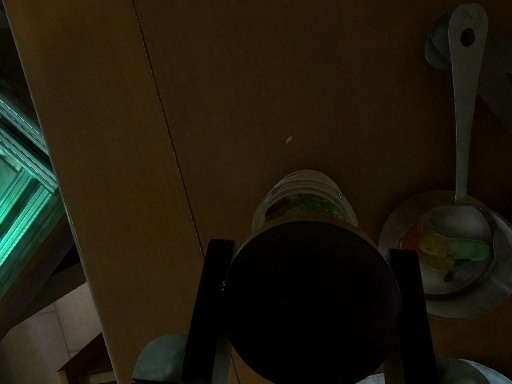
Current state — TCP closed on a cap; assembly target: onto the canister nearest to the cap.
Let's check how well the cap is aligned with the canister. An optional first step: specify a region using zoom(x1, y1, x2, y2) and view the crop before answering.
zoom(200, 114, 470, 384)
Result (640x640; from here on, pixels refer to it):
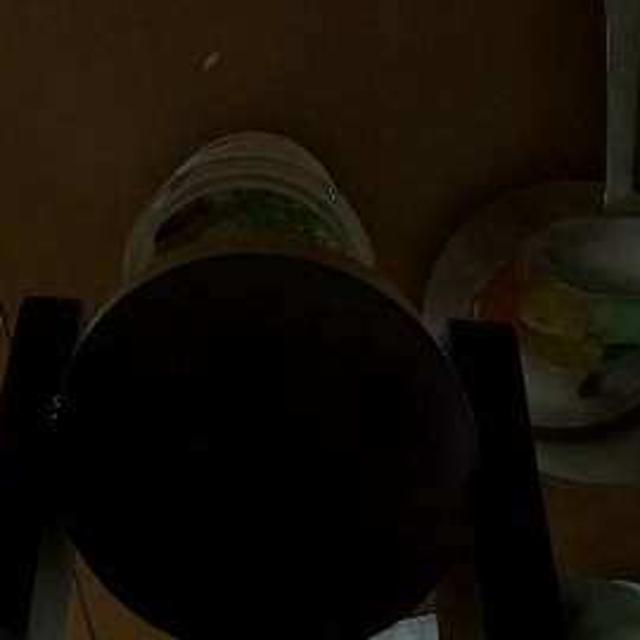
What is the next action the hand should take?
Move the cap 2 mm to the left and 6 mm toward the top of the picture. Then push it straight on.
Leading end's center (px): [257, 419]
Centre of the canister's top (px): [245, 299]
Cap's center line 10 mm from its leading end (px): [256, 456]
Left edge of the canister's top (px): [119, 295]
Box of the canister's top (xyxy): [122, 175, 373, 420]
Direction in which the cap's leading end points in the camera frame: [0.14, -0.13, 0.98]
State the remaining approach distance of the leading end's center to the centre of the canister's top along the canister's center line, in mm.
Can't tell exactly when looking along the axis: roughly 24 to 39 mm. A side view would help.
